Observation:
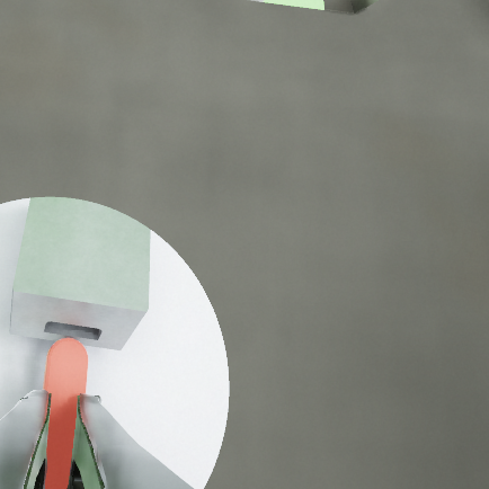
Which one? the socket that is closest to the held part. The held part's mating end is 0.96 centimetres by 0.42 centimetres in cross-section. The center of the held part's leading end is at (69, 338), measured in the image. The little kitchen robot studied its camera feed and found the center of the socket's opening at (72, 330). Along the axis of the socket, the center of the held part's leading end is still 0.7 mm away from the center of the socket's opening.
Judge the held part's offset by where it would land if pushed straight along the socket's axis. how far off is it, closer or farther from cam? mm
farther, 3 mm

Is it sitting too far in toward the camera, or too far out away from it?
Too far out away from it

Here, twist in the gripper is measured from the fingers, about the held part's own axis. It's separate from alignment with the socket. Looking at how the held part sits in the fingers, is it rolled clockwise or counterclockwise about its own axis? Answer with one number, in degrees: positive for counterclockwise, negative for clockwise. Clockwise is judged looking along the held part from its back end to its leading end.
-5.0

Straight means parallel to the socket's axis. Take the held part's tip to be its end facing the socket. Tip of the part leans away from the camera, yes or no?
No

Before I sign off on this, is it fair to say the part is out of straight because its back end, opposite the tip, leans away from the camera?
Yes

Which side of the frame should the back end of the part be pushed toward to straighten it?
Left

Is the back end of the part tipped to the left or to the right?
right
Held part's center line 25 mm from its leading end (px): (58, 460)
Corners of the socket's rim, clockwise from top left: (46, 320), (103, 329), (98, 340), (43, 332)
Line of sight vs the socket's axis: 70.2 deg
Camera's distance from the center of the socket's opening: 11.8 cm
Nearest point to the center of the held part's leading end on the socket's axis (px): (72, 333)
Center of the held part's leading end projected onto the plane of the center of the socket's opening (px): (69, 335)
